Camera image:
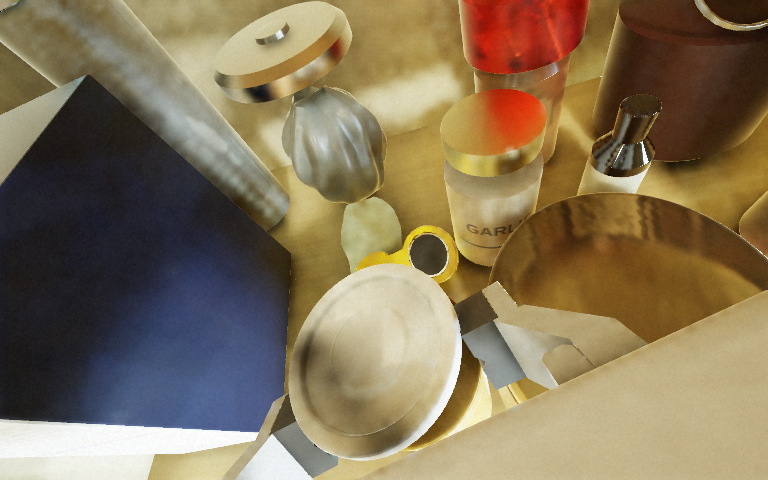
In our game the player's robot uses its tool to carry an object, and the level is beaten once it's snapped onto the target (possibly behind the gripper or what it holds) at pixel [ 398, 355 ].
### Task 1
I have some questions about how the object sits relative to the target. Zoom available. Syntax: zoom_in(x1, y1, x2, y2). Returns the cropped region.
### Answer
zoom_in(250, 170, 560, 480)
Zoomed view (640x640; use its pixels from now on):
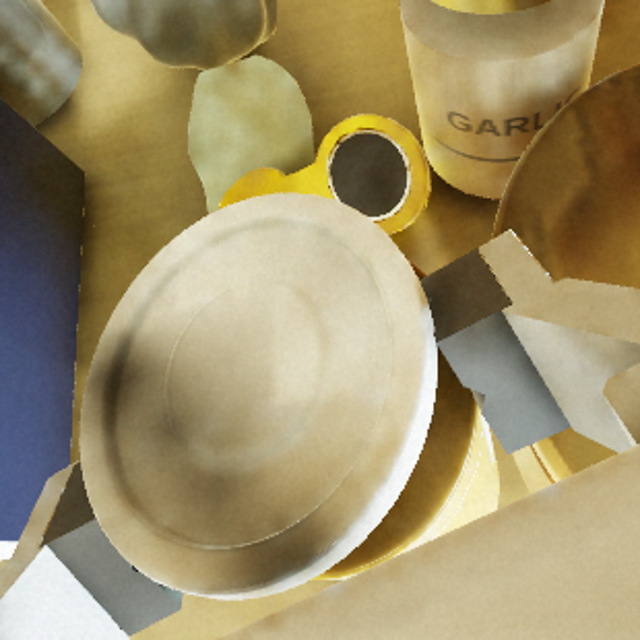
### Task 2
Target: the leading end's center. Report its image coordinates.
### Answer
(252, 371)
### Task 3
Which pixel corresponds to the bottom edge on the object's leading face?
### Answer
(233, 600)
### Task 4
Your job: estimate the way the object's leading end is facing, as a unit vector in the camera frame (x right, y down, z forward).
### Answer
[0.47, 0.58, 0.67]
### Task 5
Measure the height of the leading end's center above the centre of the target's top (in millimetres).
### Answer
13.8 mm
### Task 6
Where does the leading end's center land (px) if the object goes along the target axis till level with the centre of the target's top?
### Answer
(282, 394)
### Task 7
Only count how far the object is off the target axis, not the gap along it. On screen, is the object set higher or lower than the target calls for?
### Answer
lower
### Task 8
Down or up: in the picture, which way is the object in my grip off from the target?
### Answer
down
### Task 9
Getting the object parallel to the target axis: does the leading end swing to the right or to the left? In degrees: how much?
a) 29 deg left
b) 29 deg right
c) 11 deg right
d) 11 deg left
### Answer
d
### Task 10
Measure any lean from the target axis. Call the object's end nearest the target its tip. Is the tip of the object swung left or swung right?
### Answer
It's swung right.
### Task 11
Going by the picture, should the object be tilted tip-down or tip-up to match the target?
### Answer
tip-up
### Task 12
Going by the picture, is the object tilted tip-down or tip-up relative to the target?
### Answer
tip-down
